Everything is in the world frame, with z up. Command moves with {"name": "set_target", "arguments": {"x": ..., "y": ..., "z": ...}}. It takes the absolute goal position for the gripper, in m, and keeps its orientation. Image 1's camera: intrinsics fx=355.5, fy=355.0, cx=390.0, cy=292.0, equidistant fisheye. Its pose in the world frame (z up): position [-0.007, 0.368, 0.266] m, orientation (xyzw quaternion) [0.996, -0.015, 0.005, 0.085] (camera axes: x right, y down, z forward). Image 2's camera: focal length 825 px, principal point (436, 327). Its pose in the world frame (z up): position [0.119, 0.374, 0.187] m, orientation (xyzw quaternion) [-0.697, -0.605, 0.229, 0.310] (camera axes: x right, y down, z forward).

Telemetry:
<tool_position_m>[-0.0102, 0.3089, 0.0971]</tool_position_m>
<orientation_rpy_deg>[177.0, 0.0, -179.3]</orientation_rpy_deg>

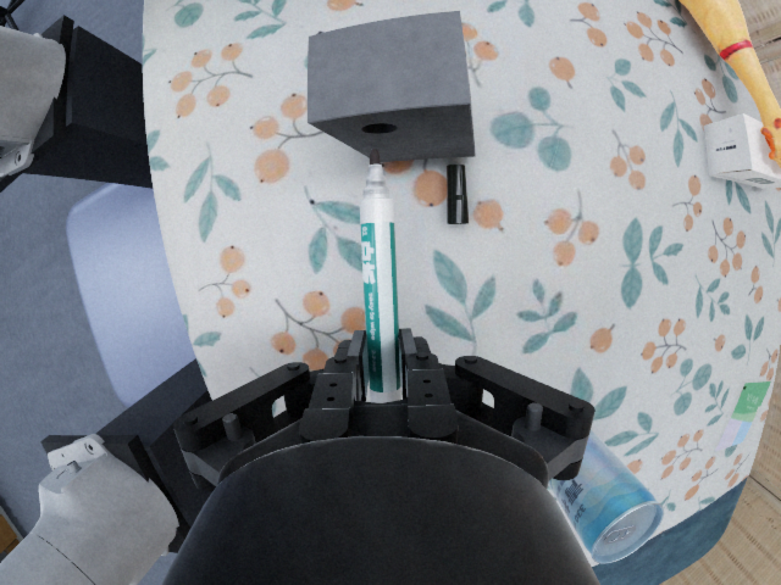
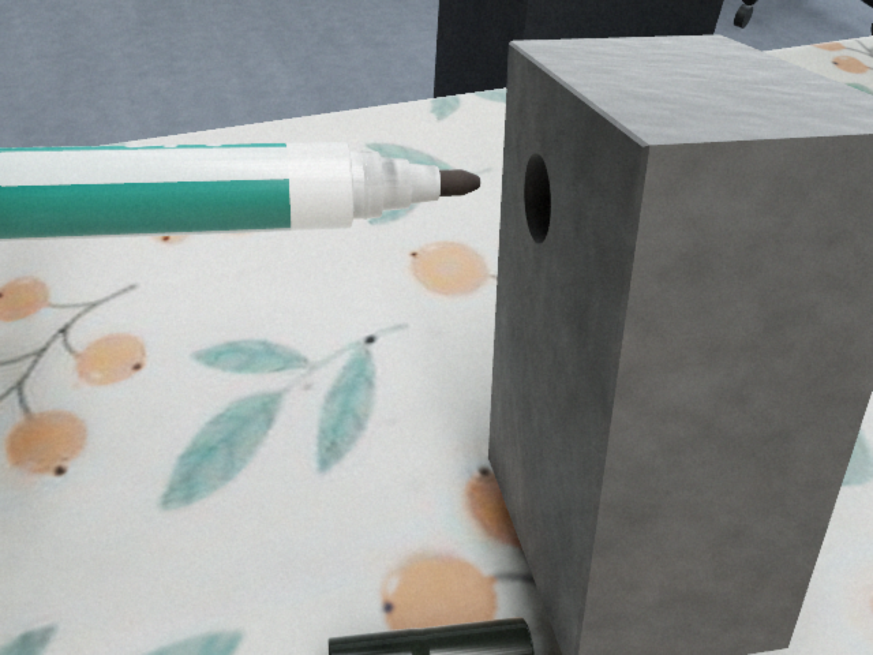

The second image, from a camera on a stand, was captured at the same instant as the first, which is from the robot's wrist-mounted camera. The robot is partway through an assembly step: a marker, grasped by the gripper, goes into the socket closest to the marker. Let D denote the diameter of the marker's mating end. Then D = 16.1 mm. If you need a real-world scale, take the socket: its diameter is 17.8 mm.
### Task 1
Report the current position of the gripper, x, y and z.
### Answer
[-0.0102, 0.3089, 0.0971]
